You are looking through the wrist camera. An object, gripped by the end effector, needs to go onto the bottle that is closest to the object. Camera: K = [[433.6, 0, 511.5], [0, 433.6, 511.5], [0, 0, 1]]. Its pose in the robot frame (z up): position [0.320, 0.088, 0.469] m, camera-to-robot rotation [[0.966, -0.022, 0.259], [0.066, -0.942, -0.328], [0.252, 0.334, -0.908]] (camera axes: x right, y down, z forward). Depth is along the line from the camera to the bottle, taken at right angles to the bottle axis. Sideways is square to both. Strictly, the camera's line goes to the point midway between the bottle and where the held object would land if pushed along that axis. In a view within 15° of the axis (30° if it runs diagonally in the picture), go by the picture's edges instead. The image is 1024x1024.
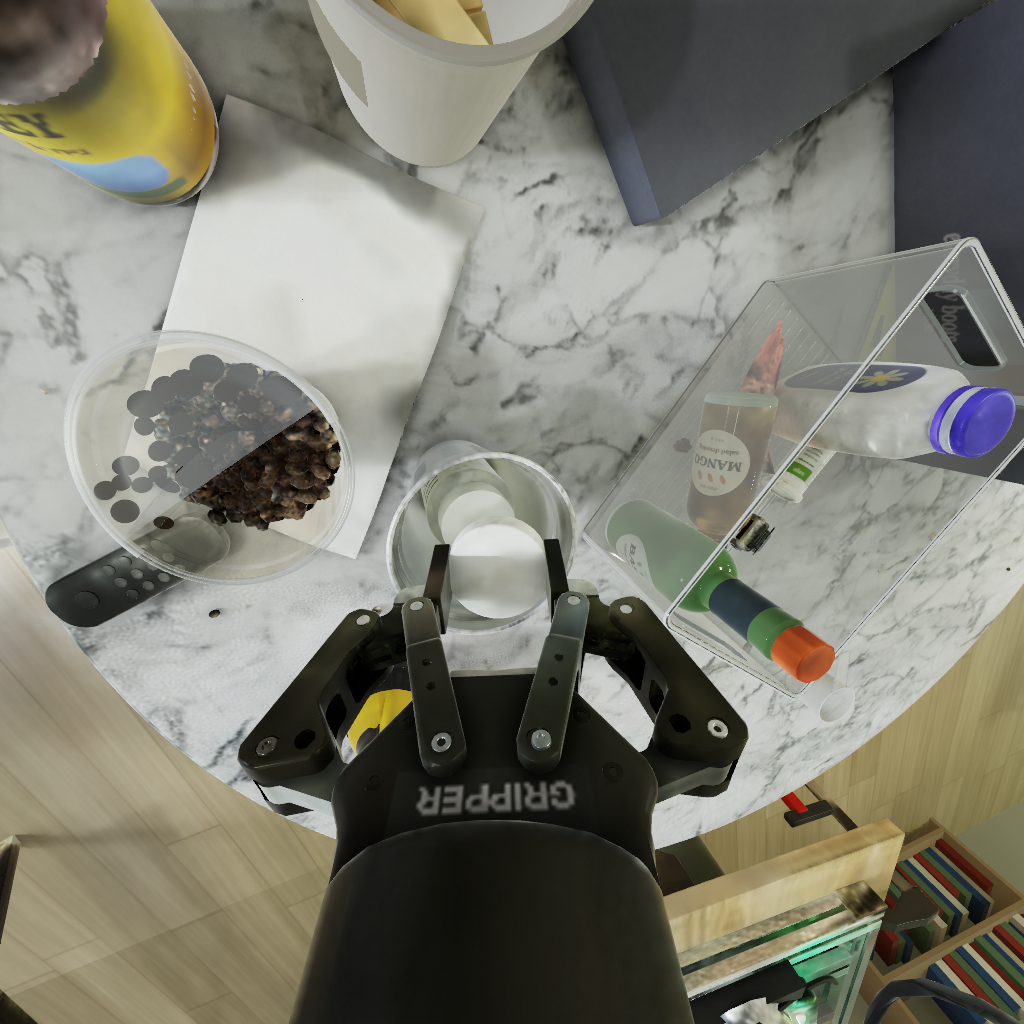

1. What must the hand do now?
Tilt the object's back end 12.4 degrees right and 9.1 degrees away from the camera, pivoting on its leading end. Shift the object 0.7 mm left and 6.5 mm towards the camera. Then guide it straight on.
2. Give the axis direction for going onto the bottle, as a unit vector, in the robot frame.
[0.00, 0.00, -1.00]
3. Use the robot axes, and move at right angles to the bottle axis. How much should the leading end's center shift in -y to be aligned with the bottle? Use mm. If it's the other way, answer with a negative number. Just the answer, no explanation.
-5.4
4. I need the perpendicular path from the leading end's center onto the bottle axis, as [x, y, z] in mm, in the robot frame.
[-3.6, 5.4, 0.0]
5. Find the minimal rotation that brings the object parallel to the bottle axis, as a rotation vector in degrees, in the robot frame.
[2, 15, 0]
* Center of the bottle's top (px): (479, 526)
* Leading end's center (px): (498, 562)
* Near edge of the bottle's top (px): (463, 494)
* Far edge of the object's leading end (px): (517, 602)
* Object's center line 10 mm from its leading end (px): (498, 570)
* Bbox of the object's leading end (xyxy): [449, 515, 547, 605]
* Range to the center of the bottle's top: 23.6 cm
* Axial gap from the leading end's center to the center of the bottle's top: 33.5 mm
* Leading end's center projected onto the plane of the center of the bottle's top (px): (485, 535)
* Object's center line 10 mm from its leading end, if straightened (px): (503, 571)
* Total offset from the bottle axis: 6.5 mm
